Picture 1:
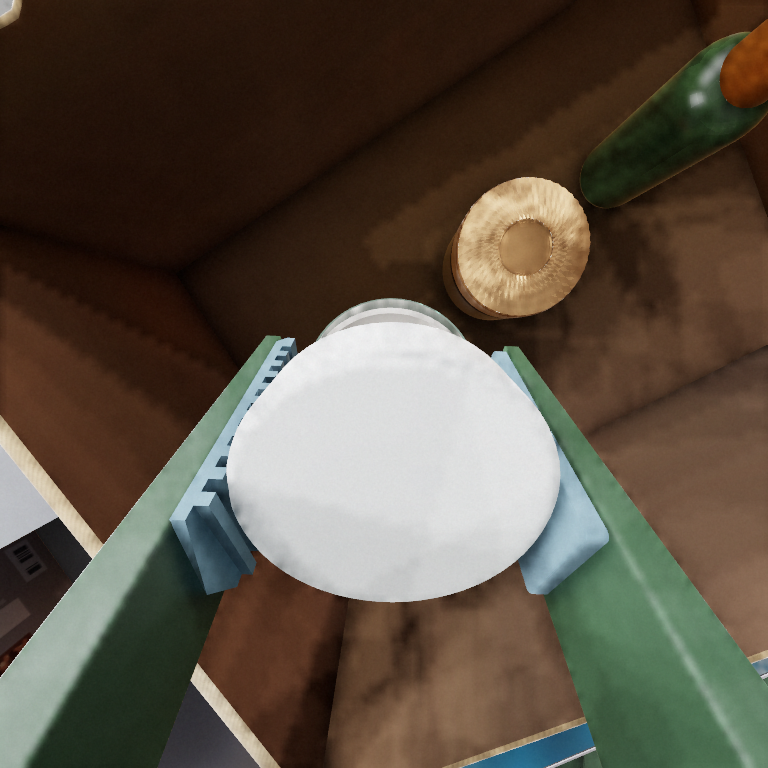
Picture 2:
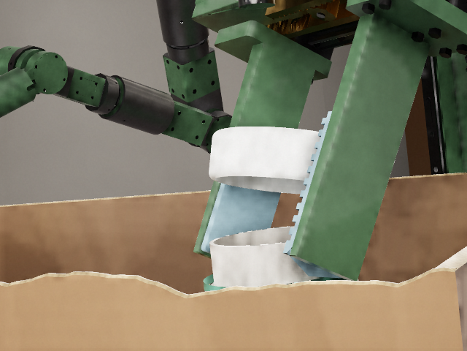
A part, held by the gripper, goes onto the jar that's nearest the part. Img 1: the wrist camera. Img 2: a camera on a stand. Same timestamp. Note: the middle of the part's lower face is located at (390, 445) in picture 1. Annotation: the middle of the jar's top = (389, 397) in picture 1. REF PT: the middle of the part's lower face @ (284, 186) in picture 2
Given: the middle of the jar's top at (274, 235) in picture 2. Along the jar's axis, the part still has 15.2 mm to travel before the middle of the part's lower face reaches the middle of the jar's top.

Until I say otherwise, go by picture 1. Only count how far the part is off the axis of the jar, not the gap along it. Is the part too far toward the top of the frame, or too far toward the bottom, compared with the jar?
Too far toward the bottom

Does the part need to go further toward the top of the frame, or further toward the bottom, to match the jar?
Further toward the top

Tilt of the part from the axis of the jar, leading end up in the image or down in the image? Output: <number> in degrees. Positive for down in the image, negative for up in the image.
-15

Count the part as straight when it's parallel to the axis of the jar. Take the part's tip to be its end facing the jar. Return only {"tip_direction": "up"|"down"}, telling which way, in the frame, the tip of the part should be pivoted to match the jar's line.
{"tip_direction": "down"}

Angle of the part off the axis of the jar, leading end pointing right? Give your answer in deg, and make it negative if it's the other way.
-1
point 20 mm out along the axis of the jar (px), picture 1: (388, 421)
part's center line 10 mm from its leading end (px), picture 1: (391, 482)
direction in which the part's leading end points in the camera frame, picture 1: [0.01, -0.43, 0.90]
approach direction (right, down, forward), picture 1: [0.03, -0.17, 0.98]
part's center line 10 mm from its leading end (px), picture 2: (287, 156)
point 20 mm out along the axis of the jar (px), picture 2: (267, 174)
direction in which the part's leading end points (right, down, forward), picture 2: [-0.10, 0.99, -0.11]
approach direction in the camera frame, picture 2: [0.12, 0.99, 0.06]
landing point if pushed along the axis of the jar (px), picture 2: (290, 232)
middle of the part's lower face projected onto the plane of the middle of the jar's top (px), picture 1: (391, 422)

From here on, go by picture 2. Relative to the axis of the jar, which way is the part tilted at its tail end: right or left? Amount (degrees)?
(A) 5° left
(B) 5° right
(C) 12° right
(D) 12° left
C

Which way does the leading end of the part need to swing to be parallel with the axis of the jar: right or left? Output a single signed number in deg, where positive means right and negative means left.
12
